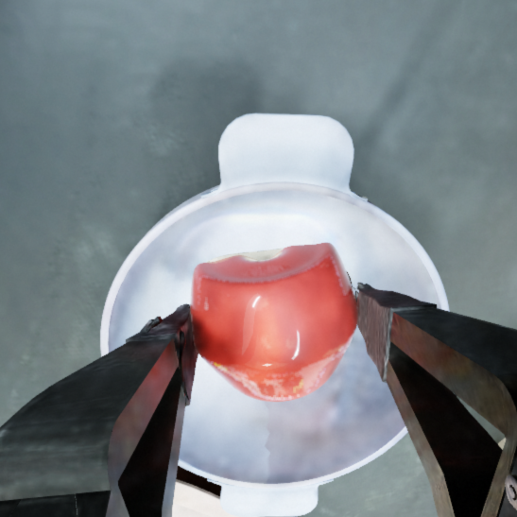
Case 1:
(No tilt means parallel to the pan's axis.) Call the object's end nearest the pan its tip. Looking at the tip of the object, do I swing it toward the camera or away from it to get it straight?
Away
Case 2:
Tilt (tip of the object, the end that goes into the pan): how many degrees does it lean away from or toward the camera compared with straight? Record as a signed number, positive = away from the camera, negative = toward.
-4.2°
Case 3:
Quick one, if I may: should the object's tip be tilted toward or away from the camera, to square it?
Away
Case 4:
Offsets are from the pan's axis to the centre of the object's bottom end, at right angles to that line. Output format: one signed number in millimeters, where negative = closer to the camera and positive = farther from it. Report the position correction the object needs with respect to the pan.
17
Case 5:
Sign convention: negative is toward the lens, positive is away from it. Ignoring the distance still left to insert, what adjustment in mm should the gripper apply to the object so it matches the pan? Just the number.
17
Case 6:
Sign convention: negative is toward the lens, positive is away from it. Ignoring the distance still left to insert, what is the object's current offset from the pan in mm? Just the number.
-17
